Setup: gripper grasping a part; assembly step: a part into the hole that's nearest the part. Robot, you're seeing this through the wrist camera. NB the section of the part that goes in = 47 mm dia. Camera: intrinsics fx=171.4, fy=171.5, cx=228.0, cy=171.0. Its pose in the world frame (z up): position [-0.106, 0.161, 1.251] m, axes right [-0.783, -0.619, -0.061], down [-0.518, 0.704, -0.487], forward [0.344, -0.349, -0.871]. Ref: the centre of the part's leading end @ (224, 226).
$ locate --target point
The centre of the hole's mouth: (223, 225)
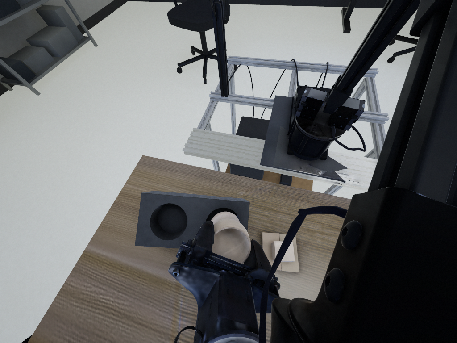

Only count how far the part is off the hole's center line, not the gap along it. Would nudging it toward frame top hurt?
Yes

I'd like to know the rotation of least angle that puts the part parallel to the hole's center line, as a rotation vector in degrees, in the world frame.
[5, 6, 0]

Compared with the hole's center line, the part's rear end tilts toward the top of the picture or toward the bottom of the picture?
Down

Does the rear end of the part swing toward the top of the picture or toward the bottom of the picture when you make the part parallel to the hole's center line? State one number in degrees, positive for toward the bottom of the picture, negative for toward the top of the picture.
-8

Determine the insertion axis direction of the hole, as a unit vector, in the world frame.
[0.38, -0.25, -0.89]

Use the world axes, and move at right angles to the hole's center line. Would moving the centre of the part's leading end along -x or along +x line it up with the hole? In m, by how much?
-x, 0.0001 m

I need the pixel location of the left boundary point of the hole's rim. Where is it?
(205, 226)

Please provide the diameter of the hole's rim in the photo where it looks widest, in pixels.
37 px

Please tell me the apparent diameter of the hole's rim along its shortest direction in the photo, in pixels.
35 px

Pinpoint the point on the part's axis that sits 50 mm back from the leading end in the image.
(228, 244)

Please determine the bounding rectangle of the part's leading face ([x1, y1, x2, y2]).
[209, 211, 239, 241]

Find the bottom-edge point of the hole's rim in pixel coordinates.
(222, 244)

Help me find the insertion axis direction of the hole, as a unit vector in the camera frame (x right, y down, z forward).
[-0.08, 0.06, 0.99]

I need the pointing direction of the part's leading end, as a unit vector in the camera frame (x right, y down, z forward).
[-0.11, -0.08, 0.99]

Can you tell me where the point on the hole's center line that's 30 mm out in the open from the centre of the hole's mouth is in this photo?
(224, 231)

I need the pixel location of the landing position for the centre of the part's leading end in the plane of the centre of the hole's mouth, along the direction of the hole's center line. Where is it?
(224, 223)

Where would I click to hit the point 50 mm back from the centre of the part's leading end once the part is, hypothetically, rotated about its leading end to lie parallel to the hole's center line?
(227, 238)
